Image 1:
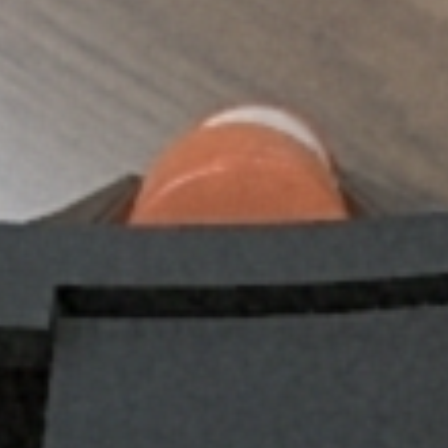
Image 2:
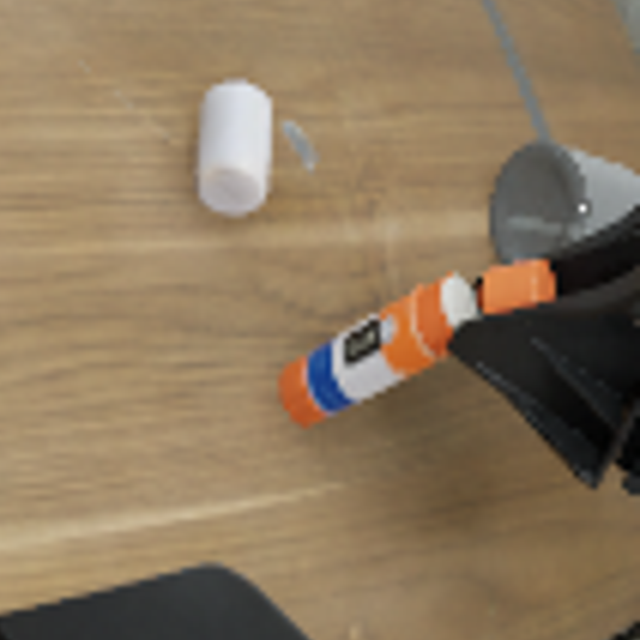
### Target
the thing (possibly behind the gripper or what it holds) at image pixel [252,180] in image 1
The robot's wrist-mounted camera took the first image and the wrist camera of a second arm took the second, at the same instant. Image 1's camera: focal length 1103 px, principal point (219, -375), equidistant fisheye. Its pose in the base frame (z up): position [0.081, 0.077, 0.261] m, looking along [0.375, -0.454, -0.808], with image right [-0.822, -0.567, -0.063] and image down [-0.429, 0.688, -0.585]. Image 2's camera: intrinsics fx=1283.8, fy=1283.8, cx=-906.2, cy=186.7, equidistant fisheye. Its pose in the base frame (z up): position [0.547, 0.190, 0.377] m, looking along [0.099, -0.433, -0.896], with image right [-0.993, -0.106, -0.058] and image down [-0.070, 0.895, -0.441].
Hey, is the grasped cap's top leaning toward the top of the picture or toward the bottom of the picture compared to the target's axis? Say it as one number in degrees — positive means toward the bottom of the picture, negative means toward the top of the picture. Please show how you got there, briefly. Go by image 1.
Bottom at (239, 218)
10 mm back along its center line: (239, 236)
If it were straight, that would be at (235, 211)
The difference has a component of 25.0 px toward the bottom of the picture
At about 7.66 px/mm, that's 25.0 / 7.66 = 3.3 mm
Its top leans asin(3.3 / 10) = 19° that way, so its bottom points toward the top of the picture
Answer: +19

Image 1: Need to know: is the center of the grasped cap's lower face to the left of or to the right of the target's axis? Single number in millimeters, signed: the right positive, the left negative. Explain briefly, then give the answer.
Bottom at (239, 218), target at (252, 180)
Gap along the axis ≈ 12.0 mm
Pushed straight on, it lands at (243, 225)
Its miss has a component of 9.8 px to the left
Scale that way ≈ 6.97 px/mm
Offset = 9.8 / 6.97 = 1.4 mm
Answer: -1.4

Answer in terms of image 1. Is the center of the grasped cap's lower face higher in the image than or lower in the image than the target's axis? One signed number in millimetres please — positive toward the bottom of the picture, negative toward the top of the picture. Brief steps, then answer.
Bottom at (239, 218), target at (252, 180)
Gap along the axis ≈ 12.0 mm
Pushed straight on, it lands at (243, 225)
Its miss has a component of 44.7 px toward the bottom of the picture
Scale that way ≈ 6.63 px/mm
Offset = 44.7 / 6.63 = 6.7 mm
Answer: +6.7
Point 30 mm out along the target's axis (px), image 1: (243, 150)
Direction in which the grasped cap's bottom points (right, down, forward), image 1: [0.02, 0.29, 0.96]
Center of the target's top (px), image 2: (463, 304)
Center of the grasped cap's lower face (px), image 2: (493, 308)
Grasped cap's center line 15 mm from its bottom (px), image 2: (526, 302)
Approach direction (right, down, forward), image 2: [0.06, 0.44, 0.90]
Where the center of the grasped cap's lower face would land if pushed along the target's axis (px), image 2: (470, 321)
